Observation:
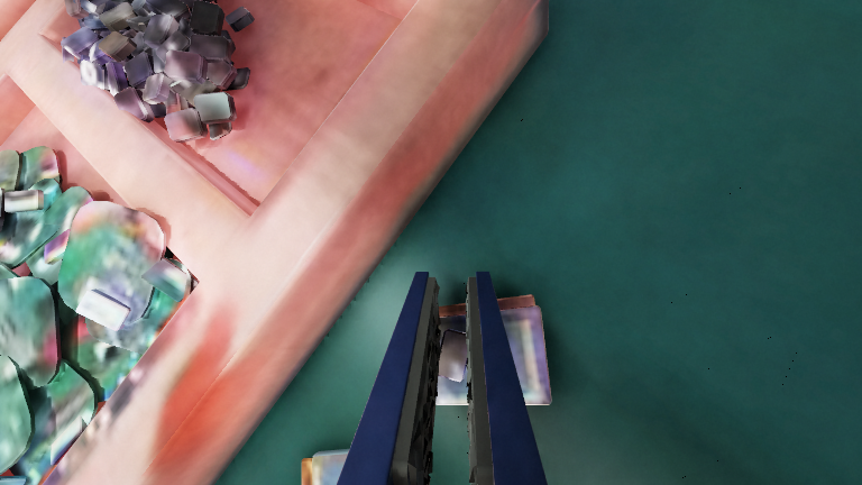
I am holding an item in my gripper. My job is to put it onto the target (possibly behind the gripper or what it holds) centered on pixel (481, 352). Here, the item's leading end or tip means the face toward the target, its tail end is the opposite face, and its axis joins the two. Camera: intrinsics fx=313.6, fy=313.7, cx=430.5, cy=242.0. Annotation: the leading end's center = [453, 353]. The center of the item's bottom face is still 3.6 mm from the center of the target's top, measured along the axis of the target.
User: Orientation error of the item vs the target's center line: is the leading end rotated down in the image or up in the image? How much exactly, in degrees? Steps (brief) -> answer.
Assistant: Leading end at [453, 353]
10 mm back along its center line: [452, 360]
If it were straight, that would be at [448, 357]
The difference has a component of 3.2 px down in the image
At about 3.94 px/mm, that's 3.2 / 3.94 = 0.8 mm
Its tail end leans asin(0.8 / 10) = 5° that way, so its leading end points up in the image
So: 5° up
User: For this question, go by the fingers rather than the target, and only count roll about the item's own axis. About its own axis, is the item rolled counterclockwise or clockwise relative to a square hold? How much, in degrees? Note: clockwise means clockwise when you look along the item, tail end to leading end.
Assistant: 14° clockwise
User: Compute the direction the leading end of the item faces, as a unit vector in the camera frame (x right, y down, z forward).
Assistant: [0.10, 0.17, 0.98]
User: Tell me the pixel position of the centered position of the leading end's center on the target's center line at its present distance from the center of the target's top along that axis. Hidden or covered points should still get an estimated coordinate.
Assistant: [480, 353]
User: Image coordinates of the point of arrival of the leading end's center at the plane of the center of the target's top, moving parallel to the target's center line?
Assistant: [455, 352]
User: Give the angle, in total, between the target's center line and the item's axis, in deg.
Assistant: 9
